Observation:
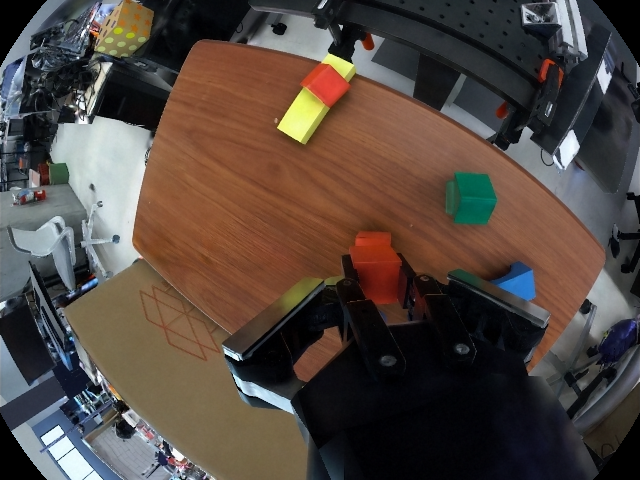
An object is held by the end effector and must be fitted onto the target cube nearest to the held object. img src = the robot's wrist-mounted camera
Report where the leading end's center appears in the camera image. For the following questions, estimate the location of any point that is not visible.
(368, 264)

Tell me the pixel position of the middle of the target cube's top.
(372, 255)

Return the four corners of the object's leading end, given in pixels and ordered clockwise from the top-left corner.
(348, 245), (389, 244), (387, 281), (348, 283)

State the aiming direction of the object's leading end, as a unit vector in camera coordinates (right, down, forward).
[0.01, -0.29, 0.96]

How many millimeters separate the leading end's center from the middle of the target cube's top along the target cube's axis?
Can't tell exactly at this size: roughly 18 to 40 mm. A closer look would settle it.

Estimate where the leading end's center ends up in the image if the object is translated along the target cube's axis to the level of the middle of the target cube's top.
(372, 254)

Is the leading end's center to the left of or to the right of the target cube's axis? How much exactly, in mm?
0 mm

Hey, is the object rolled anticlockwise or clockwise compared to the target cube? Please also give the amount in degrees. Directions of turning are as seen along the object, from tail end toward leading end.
0 degrees

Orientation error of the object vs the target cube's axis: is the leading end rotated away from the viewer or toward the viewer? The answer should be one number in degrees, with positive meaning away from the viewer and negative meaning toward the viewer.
-1

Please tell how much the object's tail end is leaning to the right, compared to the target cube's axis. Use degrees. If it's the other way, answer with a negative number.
16

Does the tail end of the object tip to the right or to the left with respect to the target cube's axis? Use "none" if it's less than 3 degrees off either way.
Right
